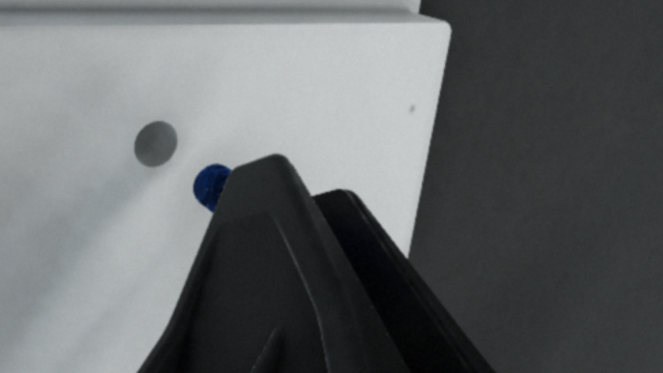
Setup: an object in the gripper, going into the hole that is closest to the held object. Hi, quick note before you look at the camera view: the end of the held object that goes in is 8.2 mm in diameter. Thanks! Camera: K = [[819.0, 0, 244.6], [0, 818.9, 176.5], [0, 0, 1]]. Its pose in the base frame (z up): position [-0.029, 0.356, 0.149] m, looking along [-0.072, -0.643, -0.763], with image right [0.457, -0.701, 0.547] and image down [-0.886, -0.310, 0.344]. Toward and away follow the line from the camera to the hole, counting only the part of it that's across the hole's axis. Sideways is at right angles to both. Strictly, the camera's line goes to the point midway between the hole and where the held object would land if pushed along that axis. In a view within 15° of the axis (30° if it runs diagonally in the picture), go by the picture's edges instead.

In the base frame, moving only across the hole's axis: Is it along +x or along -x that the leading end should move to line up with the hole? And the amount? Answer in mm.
+x, 1.1 mm
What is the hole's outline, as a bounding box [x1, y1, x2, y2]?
[135, 121, 177, 166]
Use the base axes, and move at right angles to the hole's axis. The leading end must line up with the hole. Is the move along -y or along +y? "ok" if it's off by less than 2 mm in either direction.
+y
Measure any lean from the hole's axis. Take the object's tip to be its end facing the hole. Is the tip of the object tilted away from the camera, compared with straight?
Yes
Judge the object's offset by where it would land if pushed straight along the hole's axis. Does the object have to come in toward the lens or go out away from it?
in
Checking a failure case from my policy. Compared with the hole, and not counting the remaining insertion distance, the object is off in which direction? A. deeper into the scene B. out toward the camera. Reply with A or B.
A
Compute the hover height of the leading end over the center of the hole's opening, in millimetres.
14.5 mm
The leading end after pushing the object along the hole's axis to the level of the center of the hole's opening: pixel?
[173, 158]
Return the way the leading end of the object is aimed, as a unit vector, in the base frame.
[-0.02, -0.14, -0.99]
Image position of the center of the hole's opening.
[156, 144]
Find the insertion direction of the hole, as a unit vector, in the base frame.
[0.00, 0.00, -1.00]
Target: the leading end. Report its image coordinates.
[212, 184]
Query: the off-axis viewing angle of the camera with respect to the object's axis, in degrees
31 deg
